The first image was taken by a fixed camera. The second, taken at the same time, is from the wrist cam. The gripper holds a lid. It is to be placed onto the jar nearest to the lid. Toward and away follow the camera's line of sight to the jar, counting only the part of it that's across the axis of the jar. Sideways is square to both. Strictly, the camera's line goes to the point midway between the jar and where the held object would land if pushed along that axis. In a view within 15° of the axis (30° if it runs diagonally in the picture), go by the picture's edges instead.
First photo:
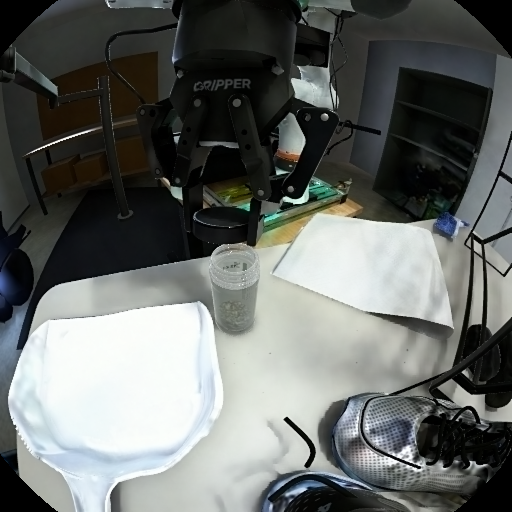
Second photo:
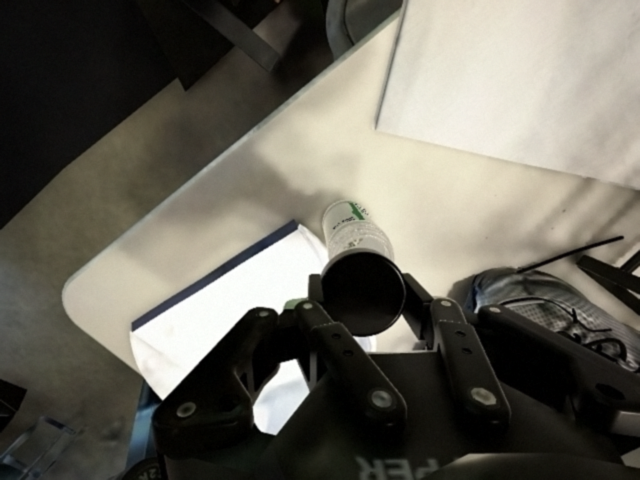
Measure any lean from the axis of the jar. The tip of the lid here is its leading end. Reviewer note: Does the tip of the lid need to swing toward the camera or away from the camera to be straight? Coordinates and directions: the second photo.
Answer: The tip needs to swing 11° toward the camera.
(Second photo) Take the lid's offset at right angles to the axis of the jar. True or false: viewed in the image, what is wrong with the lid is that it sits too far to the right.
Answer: False
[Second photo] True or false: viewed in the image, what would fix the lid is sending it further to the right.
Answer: True
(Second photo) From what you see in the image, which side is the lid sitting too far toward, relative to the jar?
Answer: The left
